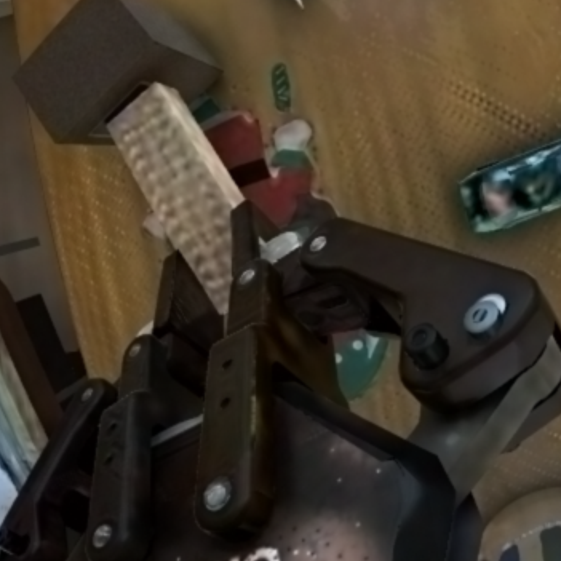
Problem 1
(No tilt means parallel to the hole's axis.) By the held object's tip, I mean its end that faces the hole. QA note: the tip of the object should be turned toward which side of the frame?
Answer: Left
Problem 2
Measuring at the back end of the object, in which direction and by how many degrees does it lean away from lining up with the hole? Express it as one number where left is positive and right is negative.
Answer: +7°
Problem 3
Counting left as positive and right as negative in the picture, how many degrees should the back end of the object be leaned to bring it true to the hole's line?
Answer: -7°
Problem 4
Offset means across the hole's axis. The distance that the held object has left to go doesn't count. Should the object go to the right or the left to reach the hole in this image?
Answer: The left
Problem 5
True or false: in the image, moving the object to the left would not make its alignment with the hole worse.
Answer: True
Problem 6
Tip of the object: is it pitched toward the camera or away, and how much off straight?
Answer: Away, 5°
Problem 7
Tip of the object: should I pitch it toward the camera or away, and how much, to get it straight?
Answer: Toward, 5°
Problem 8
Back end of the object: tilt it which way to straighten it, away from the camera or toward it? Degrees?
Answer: Away from the camera, 5°
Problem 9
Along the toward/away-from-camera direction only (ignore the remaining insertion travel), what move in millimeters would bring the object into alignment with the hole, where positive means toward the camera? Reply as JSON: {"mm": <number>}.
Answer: {"mm": -12.2}
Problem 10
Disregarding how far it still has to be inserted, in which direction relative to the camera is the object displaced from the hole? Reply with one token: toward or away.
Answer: toward
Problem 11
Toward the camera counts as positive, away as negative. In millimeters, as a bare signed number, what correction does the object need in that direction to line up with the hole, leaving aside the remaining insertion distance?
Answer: -12.2
